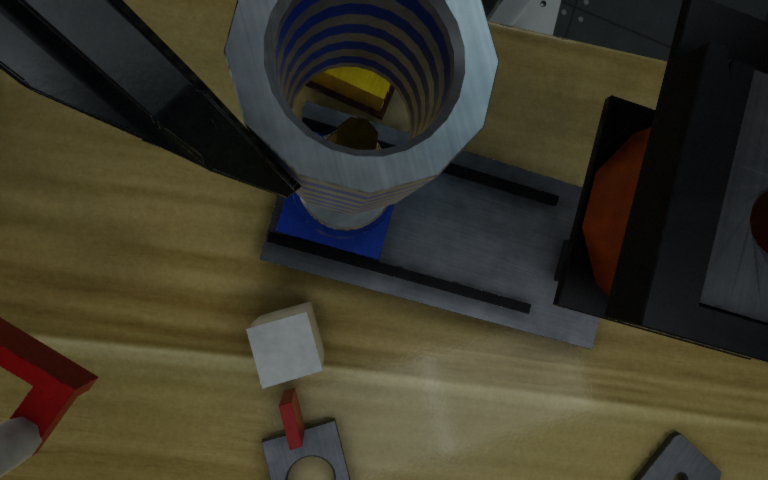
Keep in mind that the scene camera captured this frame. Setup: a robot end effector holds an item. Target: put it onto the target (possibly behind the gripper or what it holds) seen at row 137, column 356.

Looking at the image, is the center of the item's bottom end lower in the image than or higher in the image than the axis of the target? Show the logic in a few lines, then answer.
Leading end at [350, 127], target at [356, 137]
Gap along the axis ≈ 3.0 mm
Pushed straight on, it lands at [350, 130]
Its miss has a component of 7.1 px toward the top of the picture
Scale that way ≈ 3.6 px/mm
Offset = 7.1 / 3.6 = 2.0 mm
Final answer: Higher
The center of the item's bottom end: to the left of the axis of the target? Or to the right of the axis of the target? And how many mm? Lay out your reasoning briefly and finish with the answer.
Leading end at [350, 127], target at [356, 137]
Gap along the axis ≈ 3.0 mm
Pushed straight on, it lands at [350, 130]
Its miss has a component of 6.5 px left
Scale that way ≈ 3.62 px/mm
Offset = 6.5 / 3.62 = 1.8 mm
Final answer: Left, 1.8 mm
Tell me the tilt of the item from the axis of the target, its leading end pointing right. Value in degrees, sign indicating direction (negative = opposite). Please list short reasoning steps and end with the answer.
Leading end at [350, 127]
30 mm back along its center line: [360, 86]
If it were straight, that would be at [357, 86]
The difference has a component of 3.1 px right
At about 4.94 px/mm, that's 3.1 / 4.94 = 0.6 mm
Its rear end leans asin(0.6 / 30) = 1° that way, so its leading end points left
Final answer: -1
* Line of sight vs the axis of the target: 15°
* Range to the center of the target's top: 12.6 cm
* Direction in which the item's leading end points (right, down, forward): [-0.14, 0.03, 0.99]
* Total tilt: 1°
